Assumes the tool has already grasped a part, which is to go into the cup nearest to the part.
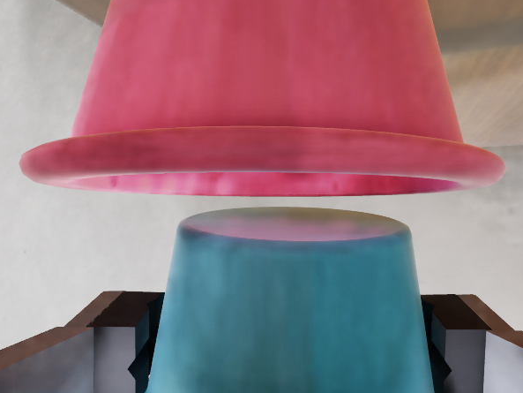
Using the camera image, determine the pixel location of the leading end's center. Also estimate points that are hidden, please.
(294, 218)

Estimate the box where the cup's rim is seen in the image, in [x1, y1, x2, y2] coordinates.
[77, 173, 460, 196]

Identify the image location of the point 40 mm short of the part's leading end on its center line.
(290, 385)

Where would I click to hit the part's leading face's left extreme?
(183, 216)

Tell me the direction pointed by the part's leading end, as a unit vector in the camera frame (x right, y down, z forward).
[0.02, -1.00, 0.10]

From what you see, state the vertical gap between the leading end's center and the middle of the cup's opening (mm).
6 mm

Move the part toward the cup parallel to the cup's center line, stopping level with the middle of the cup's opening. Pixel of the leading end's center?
(294, 195)

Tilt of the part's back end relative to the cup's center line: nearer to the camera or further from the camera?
Further

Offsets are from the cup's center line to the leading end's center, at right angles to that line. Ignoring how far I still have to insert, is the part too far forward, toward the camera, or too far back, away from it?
It's too far back.

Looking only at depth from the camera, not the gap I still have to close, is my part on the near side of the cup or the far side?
It's on the far side.
